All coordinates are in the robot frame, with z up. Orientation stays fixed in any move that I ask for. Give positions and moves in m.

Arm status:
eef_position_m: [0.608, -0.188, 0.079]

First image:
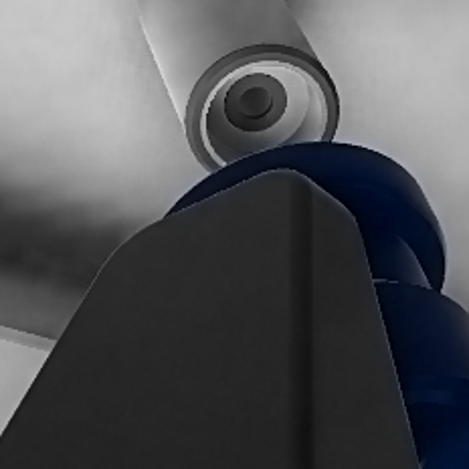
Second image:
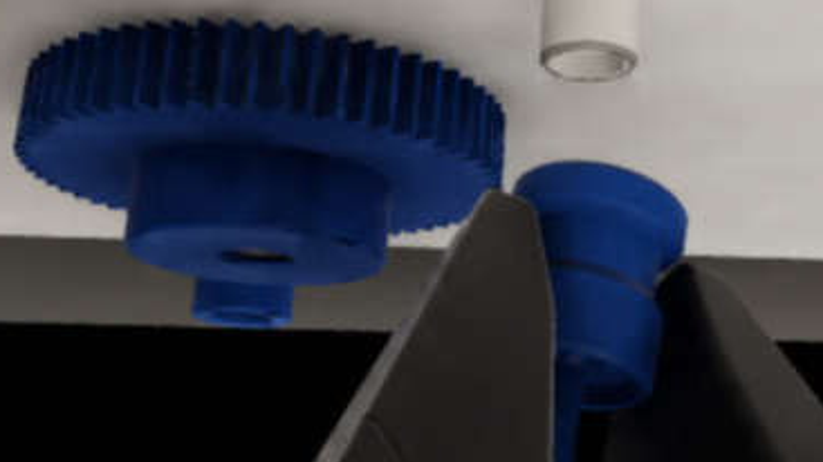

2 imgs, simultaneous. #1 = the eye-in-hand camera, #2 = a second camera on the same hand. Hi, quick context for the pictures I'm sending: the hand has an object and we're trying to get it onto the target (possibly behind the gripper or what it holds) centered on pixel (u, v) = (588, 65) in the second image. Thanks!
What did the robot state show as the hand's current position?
[0.608, -0.188, 0.079]
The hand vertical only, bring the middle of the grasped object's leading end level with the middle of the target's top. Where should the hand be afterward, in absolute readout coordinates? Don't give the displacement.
[0.608, -0.188, 0.066]
